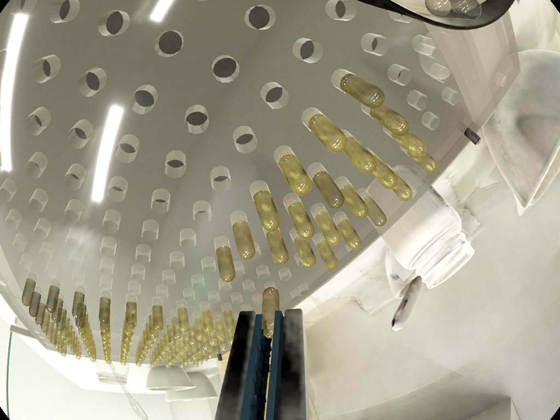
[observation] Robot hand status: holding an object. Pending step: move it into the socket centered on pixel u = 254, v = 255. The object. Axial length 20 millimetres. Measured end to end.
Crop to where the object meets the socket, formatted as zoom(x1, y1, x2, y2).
zoom(160, 210, 330, 380)
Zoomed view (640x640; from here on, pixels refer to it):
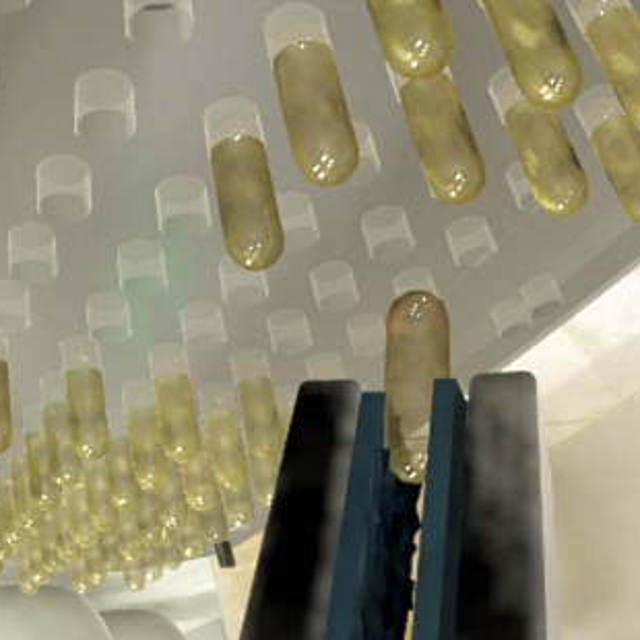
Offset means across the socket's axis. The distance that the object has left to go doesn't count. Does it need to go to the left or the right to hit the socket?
left
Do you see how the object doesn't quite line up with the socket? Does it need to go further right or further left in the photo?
It needs to go further left.
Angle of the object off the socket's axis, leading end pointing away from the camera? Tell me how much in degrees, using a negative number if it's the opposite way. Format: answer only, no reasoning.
3
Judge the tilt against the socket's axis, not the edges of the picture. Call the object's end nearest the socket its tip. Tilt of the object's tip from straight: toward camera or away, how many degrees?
Away, 3°
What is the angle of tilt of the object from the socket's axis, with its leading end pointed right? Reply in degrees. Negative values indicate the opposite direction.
16
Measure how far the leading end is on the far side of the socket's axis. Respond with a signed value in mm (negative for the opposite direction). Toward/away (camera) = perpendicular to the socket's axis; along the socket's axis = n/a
-7.9
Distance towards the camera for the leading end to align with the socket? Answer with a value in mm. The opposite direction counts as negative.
-7.9
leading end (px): (417, 292)
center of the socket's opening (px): (354, 172)
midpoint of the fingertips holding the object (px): (431, 437)
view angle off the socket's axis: 57°
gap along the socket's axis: 21.0 mm
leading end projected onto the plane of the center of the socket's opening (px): (366, 128)
